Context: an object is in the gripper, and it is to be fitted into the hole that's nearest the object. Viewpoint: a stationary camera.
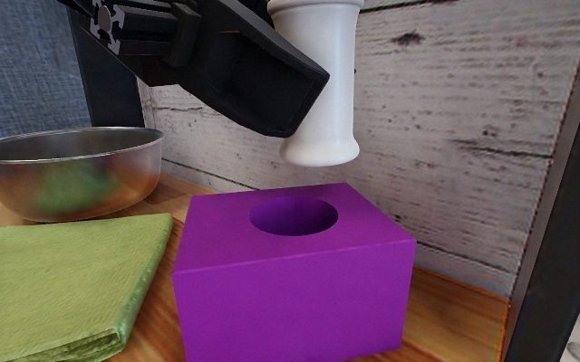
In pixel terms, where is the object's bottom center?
(318, 154)
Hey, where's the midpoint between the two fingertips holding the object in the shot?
(322, 101)
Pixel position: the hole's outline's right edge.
(338, 213)
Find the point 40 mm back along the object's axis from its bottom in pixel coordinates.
(315, 38)
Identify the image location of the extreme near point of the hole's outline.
(291, 236)
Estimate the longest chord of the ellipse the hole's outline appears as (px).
89 px
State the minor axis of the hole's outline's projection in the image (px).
40 px
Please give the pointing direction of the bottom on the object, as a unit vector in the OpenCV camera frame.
[0.06, 0.93, 0.37]
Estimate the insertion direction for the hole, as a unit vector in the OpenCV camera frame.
[0.01, 0.94, 0.33]
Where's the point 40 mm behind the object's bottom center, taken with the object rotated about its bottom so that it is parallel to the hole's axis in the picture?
(320, 38)
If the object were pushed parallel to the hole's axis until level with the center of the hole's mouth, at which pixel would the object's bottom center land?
(317, 201)
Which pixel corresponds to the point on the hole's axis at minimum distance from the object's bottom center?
(293, 162)
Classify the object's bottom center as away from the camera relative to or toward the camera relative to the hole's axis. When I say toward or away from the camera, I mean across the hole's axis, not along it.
away
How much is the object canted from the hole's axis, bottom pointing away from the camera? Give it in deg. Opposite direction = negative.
2
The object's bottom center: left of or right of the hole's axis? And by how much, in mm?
right, 9.1 mm
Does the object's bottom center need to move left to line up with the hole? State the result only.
yes
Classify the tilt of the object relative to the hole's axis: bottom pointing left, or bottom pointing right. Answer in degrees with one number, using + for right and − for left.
3
